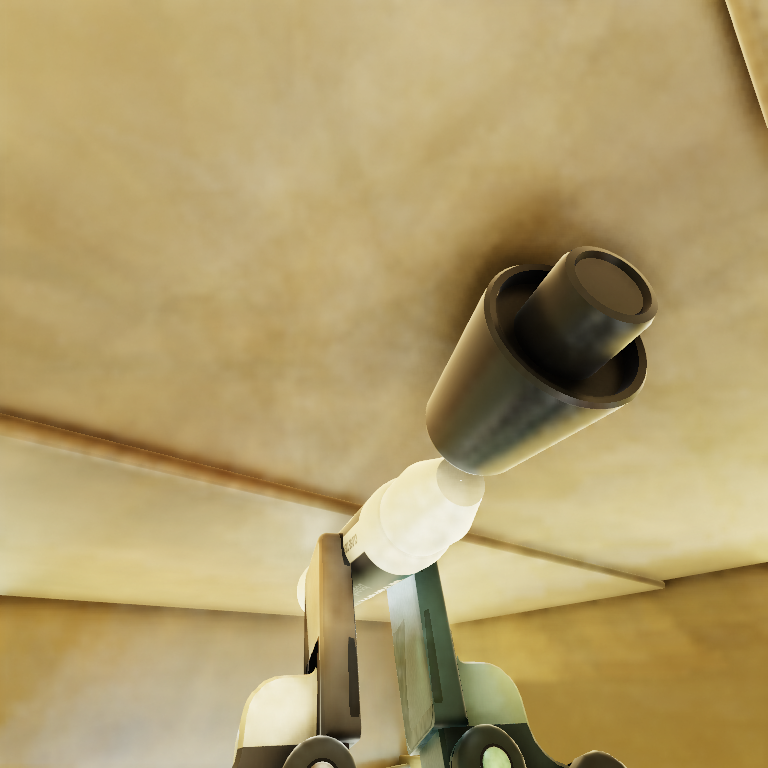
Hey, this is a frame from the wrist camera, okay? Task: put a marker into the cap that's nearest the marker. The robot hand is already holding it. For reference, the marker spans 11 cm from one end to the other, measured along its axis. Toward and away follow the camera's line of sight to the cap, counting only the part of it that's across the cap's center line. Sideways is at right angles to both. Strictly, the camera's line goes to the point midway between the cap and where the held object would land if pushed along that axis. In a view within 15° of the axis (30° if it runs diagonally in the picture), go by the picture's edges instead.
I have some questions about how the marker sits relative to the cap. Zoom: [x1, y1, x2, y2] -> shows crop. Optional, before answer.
[310, 330, 650, 670]
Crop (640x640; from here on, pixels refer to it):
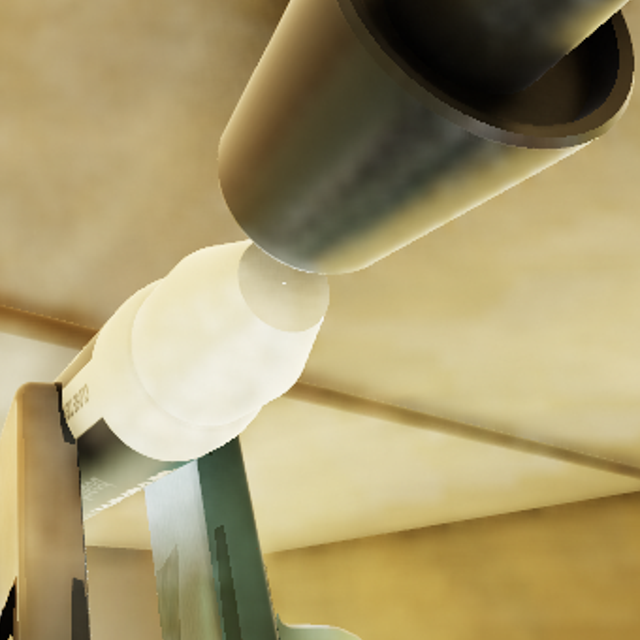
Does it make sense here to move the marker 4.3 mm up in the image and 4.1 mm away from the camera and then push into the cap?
Yes. It's already straight, so go ahead.
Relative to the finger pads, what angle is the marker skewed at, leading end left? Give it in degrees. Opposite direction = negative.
-1
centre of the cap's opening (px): [308, 182]
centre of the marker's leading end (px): [284, 282]
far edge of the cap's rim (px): [360, 134]
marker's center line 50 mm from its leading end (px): [114, 419]
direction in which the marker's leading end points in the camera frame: [0.29, -0.52, -0.80]
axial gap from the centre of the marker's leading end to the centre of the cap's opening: 6.2 mm
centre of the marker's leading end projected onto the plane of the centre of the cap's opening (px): [317, 253]
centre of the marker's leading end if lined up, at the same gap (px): [277, 214]
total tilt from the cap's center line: 2°
